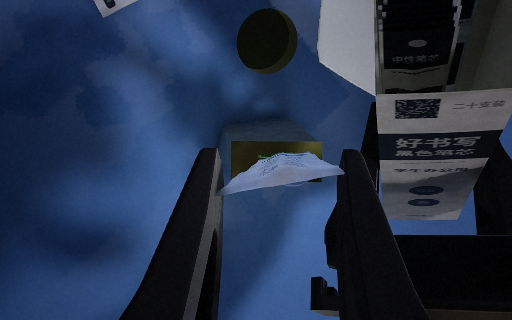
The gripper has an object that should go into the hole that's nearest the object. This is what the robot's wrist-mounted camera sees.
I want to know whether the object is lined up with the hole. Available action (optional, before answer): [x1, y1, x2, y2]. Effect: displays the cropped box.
[230, 100, 330, 200]
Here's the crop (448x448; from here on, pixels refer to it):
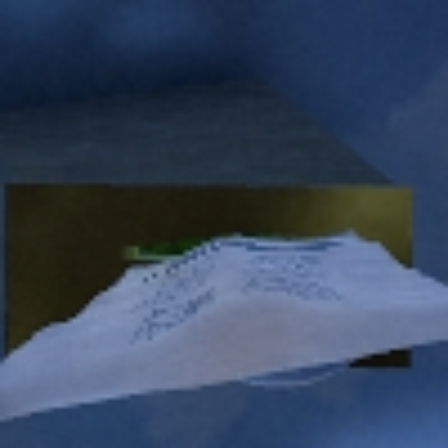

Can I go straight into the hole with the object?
Yes. It's lined up and straight, so guide it straight in.

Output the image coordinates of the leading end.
(243, 250)

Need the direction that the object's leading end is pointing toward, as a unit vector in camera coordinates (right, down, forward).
[0.06, -0.04, 1.00]

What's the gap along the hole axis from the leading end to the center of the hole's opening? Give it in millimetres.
Can't tell exactly when looking along the axis: about 14 to 45 mm. A side view would help.

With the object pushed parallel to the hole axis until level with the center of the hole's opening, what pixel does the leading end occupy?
(241, 244)
